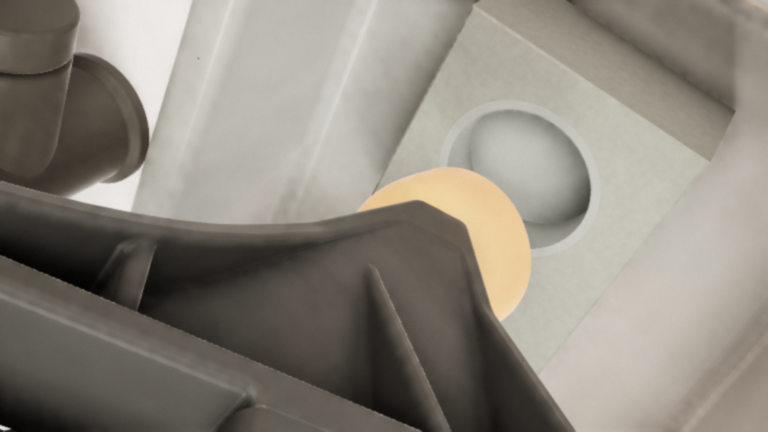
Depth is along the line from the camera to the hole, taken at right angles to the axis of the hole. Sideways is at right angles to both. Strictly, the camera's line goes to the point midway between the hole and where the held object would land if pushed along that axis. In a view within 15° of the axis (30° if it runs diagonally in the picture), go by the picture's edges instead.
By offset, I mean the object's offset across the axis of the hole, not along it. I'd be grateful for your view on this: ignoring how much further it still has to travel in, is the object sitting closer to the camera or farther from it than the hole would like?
farther

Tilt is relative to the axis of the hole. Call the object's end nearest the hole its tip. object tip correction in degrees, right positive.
-11

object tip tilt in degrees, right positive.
11

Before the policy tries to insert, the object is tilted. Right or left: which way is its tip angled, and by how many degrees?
Right, 11 degrees

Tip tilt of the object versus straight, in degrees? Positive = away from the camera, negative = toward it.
+3°

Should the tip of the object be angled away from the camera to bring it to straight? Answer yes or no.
no

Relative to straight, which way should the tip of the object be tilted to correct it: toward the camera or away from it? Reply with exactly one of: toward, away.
toward
